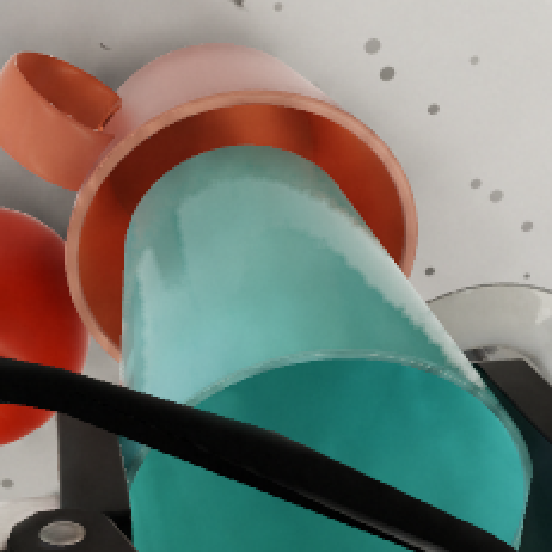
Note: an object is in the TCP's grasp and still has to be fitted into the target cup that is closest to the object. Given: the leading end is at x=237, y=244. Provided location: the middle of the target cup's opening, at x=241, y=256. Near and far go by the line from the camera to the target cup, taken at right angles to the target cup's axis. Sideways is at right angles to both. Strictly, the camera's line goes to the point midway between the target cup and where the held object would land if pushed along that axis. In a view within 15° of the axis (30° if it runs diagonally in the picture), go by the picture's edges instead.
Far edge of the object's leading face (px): x=266, y=333
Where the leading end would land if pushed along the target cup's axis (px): x=236, y=238
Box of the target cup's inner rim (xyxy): [78, 105, 406, 388]

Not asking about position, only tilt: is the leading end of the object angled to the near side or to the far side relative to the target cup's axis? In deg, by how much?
1 deg to the near side
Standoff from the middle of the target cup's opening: 2 mm
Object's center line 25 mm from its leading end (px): x=263, y=330
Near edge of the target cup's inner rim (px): x=195, y=114
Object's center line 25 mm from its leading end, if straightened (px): x=264, y=328
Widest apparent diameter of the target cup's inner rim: 330 px
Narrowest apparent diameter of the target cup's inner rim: 277 px

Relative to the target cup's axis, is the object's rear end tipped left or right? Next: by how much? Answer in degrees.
1 deg left

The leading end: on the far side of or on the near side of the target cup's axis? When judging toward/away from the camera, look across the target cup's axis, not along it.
Near side
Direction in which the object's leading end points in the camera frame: [0.01, -0.52, 0.86]
